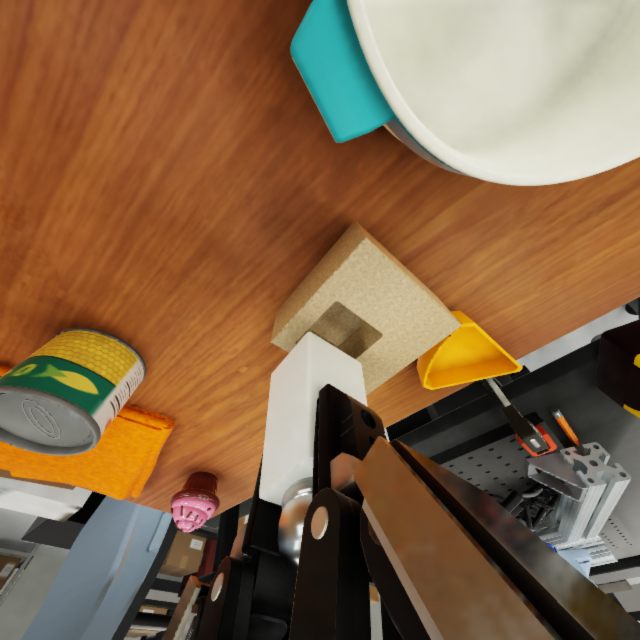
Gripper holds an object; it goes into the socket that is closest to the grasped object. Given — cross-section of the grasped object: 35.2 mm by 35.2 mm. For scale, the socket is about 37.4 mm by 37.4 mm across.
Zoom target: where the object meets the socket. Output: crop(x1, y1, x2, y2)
crop(200, 220, 420, 440)
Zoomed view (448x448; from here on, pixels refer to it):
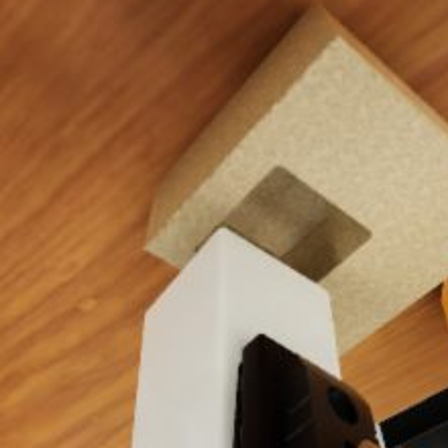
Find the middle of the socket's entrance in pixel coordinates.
[282, 242]
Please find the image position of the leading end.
[236, 302]
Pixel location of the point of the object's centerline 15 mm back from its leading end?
[236, 344]
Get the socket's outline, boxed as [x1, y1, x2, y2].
[191, 162, 375, 308]
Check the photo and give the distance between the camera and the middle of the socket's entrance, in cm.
14.8 cm
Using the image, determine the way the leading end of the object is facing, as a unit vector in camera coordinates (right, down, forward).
[-0.03, -0.50, 0.87]
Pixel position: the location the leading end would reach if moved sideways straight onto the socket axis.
[289, 286]
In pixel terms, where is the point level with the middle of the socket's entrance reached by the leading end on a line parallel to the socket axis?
[235, 257]
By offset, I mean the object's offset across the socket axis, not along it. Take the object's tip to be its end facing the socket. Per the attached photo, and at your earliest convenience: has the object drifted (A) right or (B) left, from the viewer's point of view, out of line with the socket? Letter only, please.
B
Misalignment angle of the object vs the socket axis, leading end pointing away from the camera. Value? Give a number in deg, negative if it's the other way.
4
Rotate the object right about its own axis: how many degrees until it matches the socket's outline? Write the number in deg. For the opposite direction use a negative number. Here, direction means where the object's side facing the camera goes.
2
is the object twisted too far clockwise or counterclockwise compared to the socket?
counterclockwise
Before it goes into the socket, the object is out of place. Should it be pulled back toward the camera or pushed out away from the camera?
Pulled back
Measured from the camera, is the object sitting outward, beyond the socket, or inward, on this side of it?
Outward
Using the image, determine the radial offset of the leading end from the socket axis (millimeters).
15
